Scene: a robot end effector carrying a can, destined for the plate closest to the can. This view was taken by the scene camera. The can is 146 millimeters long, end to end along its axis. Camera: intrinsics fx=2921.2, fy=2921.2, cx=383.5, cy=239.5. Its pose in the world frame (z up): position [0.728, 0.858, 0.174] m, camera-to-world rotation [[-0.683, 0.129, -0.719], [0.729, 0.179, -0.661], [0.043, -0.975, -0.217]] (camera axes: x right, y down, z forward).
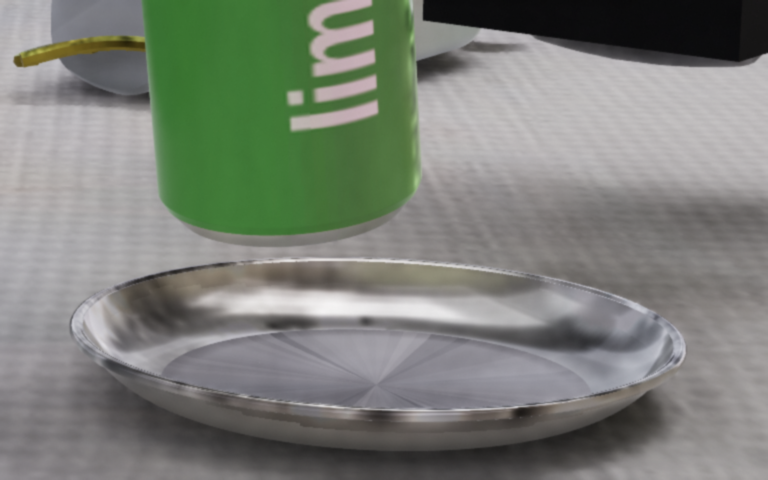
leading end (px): (291, 207)
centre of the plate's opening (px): (378, 326)
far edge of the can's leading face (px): (293, 168)
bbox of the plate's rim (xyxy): [84, 259, 671, 406]
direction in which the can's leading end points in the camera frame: [0.05, 0.93, 0.36]
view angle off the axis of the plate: 76°
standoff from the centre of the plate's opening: 27.8 mm
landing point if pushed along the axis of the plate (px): (287, 332)
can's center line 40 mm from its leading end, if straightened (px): (298, 23)
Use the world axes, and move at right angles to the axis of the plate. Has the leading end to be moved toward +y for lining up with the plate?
yes
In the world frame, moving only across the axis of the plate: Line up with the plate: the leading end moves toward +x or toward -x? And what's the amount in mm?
-x, 19.7 mm
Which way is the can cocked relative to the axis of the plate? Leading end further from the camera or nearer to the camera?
further
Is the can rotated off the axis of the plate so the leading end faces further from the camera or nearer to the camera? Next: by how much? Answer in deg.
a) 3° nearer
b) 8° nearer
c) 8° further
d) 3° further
c
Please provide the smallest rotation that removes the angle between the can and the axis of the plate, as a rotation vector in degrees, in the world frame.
[2, -10, 0]
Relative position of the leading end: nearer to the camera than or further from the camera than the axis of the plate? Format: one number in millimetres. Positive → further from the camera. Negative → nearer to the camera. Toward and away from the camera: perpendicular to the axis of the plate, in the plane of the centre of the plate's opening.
-8.3
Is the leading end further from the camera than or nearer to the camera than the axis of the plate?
nearer
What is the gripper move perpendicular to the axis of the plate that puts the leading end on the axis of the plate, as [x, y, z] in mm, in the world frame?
[-19.7, 8.7, 0.0]
